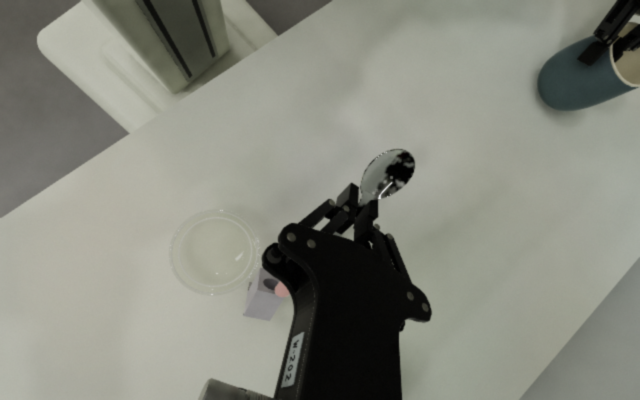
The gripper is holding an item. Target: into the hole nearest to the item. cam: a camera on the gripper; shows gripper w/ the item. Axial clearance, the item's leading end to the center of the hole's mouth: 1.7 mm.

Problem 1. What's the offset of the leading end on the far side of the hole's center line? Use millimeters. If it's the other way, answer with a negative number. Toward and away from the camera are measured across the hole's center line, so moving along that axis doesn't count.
-6.7
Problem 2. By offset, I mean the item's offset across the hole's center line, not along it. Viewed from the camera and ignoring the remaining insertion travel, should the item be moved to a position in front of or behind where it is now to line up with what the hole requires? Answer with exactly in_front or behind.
behind
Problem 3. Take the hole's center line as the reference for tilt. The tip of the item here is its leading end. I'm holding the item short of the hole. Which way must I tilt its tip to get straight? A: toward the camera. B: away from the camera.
A
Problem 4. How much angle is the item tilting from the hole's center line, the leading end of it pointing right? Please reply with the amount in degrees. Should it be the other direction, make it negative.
-8
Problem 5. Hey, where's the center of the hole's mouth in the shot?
[272, 284]
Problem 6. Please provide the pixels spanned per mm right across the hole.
1.1
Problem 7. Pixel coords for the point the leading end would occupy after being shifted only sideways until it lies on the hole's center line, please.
[272, 283]
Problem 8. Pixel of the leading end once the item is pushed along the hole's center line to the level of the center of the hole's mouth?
[278, 295]
